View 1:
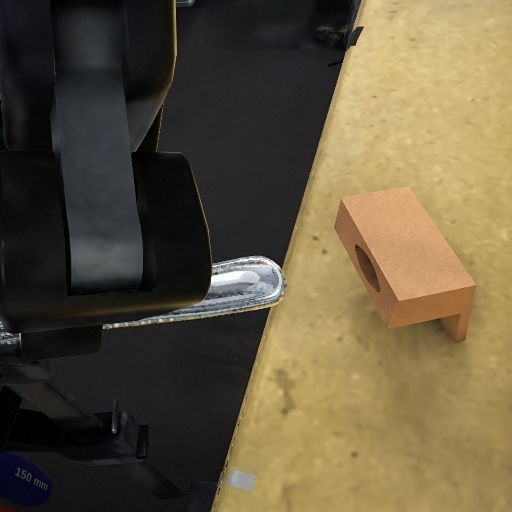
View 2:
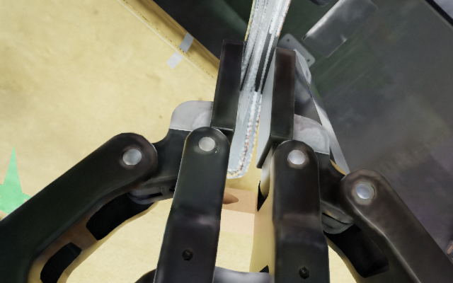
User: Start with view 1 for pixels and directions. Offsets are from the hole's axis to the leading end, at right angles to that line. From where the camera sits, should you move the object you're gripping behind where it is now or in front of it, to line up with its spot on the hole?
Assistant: Behind

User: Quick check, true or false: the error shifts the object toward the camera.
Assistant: True

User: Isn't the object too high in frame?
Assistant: Yes
